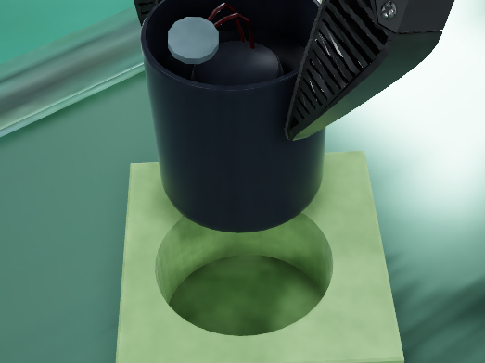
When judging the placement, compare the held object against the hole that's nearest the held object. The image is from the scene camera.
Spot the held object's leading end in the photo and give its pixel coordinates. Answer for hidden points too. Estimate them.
(241, 174)
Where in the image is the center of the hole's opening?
(243, 261)
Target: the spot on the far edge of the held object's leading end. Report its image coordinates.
(238, 121)
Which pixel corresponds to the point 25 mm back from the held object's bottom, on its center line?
(239, 126)
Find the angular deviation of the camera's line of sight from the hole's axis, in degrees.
39.0
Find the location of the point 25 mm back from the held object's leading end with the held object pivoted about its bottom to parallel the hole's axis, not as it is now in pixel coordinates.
(239, 126)
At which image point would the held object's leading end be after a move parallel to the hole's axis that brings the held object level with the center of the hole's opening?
(242, 179)
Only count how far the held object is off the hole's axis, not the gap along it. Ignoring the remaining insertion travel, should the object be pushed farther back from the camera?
No.
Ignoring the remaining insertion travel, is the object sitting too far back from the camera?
Yes.
